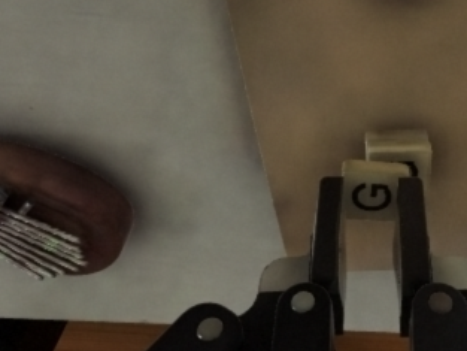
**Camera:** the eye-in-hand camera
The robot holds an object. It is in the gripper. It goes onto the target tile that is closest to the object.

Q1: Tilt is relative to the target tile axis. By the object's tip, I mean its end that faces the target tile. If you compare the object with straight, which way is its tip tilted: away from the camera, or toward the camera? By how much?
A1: Away from the camera, 6.4 degrees
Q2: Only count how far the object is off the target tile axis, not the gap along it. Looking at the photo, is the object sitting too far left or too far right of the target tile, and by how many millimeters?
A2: Too far left, 8.2 mm
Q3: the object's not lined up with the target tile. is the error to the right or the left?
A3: to the left
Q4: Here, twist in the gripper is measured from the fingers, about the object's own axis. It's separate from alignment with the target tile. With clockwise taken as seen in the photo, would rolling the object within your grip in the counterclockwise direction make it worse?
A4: No
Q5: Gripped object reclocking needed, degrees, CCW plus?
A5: +5.5°
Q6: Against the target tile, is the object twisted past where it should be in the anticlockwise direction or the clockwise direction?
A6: clockwise
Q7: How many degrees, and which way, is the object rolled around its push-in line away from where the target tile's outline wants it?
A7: 6.9° clockwise.
